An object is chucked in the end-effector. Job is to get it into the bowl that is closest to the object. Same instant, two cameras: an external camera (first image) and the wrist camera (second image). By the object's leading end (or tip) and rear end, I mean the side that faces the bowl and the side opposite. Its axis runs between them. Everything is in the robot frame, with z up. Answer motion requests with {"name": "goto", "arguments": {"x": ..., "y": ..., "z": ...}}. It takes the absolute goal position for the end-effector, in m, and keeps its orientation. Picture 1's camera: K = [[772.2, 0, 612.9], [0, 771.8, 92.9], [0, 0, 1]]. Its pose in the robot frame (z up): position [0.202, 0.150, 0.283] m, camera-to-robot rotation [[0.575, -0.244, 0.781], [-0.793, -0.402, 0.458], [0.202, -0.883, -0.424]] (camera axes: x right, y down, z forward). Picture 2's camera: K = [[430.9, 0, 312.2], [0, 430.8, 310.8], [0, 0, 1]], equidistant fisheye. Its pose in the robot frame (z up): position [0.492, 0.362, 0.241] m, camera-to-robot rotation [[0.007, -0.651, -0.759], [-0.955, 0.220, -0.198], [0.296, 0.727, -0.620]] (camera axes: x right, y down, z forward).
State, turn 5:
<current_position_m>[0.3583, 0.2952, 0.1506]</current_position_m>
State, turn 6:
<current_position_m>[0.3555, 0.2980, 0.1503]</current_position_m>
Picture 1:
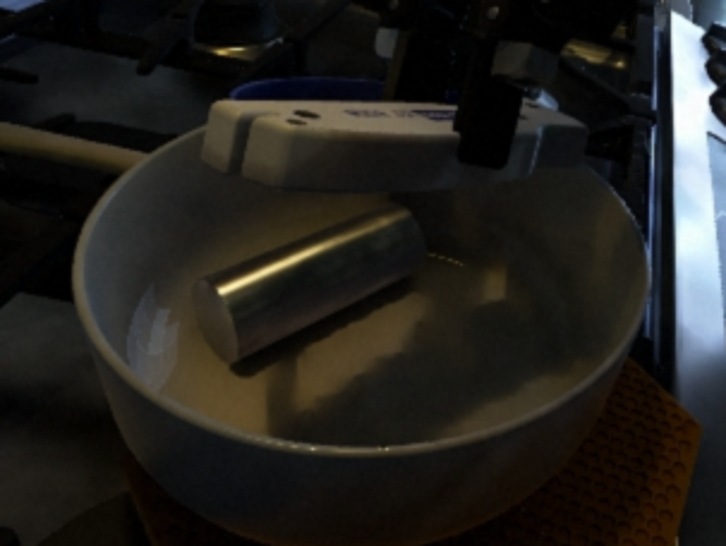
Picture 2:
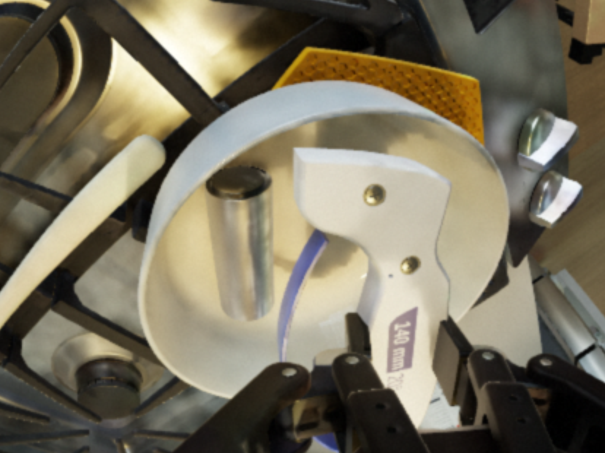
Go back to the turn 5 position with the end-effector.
{"name": "goto", "arguments": {"x": 0.3583, "y": 0.2952, "z": 0.1506}}
